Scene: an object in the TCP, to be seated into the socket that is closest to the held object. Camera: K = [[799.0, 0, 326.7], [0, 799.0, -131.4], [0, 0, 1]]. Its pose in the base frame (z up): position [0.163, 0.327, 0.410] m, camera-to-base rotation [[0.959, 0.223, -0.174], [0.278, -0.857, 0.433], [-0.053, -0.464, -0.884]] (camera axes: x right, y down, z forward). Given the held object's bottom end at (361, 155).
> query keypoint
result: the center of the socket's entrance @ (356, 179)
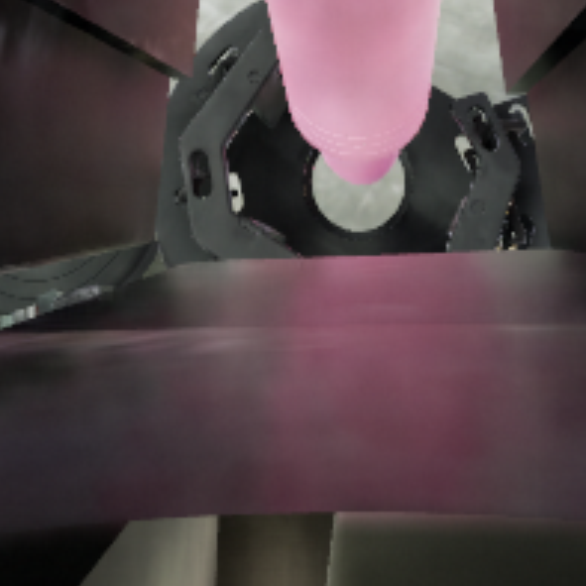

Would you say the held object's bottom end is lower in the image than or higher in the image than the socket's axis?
Higher
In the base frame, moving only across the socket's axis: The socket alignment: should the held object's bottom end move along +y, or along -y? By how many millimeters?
-y, 3 mm
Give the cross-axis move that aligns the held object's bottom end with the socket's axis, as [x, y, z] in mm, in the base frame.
[-1.0, -3.2, 0.0]
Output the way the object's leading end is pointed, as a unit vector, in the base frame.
[0.06, -0.23, -0.97]
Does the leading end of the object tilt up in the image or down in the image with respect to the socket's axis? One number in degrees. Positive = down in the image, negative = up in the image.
+13.8
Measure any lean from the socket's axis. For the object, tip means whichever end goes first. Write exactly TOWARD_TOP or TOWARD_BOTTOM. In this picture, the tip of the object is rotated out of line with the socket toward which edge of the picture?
TOWARD_BOTTOM
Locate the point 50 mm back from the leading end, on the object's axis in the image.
(356, 64)
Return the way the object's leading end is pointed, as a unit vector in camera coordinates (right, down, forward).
[0.05, 0.66, 0.75]
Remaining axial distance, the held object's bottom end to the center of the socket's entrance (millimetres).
Hard to tell when looking along the axis: roughly 14 to 40 mm. A side view would help.
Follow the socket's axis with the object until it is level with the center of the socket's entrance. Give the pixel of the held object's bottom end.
(362, 169)
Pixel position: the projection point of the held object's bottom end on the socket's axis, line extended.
(354, 166)
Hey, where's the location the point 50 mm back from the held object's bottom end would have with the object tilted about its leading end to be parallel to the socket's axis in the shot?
(357, 119)
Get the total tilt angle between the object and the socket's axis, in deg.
13.8°
